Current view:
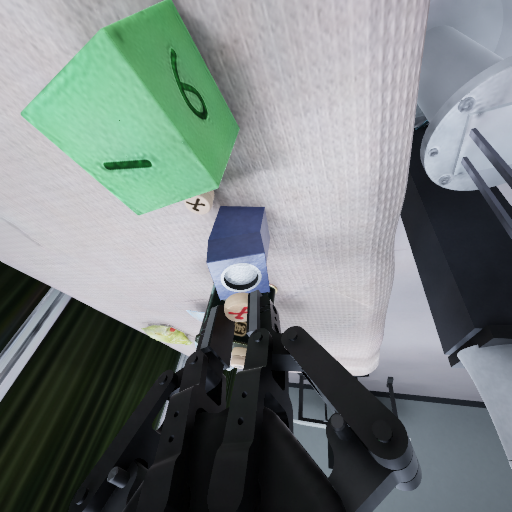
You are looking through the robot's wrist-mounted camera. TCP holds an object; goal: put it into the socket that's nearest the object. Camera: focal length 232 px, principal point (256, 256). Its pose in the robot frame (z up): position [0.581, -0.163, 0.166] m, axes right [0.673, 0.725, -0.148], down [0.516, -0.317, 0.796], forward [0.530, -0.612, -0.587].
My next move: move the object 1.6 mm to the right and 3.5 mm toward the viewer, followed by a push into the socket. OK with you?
Not yet. That move goes the wrong way. Tilt the object's back end 3.0° toward the viewer, pivoting on its leading end. Move the object 1.6 mm to the right and 3.5 mm away from the viewer. Then push it straight in.

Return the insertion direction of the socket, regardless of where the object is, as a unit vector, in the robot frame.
[0.00, -0.34, -0.94]

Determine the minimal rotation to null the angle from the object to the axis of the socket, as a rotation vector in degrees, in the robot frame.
[-2, -2, 1]
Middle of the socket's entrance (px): (241, 278)
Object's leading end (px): (241, 301)
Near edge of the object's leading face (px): (240, 291)
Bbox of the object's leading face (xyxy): [224, 291, 257, 311]
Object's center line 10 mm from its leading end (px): (242, 313)
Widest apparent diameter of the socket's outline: 35 px
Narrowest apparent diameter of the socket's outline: 24 px
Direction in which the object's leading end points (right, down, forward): [-0.11, -0.68, 0.73]
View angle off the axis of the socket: 45.4°
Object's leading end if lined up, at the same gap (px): (243, 304)
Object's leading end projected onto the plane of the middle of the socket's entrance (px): (239, 275)
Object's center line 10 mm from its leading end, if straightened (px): (242, 313)
